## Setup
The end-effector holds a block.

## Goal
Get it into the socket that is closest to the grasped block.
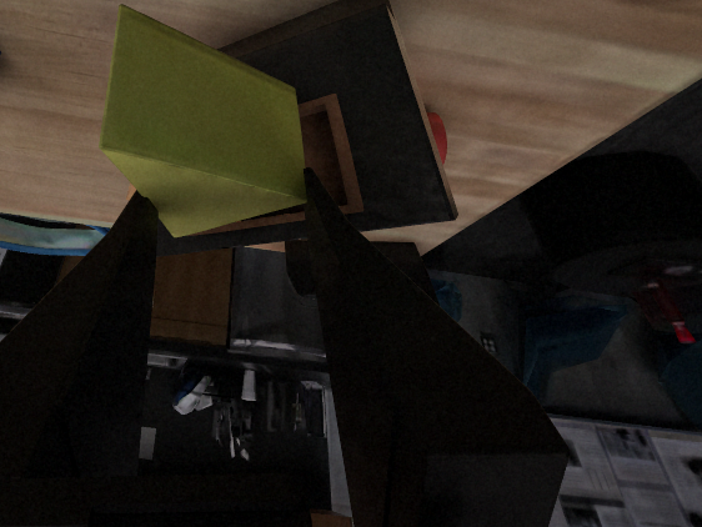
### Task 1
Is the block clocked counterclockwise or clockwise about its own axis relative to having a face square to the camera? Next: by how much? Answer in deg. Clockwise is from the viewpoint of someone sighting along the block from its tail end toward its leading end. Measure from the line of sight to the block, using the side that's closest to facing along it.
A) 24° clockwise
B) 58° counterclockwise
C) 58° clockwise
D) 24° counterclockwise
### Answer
D
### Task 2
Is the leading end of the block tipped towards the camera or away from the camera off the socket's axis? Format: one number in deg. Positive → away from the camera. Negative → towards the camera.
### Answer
-19
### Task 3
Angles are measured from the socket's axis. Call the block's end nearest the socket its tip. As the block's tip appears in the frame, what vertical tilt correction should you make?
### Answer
Tip tilted up
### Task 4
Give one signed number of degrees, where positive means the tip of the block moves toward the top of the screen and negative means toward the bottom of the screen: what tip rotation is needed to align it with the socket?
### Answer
10
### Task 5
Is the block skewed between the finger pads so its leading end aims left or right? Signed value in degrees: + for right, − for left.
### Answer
46
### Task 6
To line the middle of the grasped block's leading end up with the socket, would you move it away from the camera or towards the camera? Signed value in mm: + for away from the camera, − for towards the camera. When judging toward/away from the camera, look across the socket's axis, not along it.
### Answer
3
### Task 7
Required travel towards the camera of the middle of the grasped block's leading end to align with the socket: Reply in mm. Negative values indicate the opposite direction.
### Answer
-3
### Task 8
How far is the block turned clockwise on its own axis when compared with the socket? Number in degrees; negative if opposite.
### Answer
-3
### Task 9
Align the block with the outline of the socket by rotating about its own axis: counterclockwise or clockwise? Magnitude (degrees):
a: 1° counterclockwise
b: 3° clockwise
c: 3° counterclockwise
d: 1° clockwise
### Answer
b
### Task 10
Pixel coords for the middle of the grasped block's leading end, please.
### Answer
(232, 169)
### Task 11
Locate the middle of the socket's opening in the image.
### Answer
(256, 169)
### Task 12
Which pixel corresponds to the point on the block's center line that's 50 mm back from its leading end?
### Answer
(117, 139)
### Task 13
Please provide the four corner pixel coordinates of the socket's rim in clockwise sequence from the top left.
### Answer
(185, 142), (325, 104), (349, 204), (195, 228)
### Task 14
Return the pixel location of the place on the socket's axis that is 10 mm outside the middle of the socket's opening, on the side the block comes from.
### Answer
(246, 169)
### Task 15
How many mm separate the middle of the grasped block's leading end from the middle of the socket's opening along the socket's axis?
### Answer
28 mm
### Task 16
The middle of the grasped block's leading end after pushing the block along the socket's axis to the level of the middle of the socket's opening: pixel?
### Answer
(263, 170)
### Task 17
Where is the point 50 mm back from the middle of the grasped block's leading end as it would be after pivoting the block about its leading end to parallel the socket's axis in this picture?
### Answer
(146, 167)
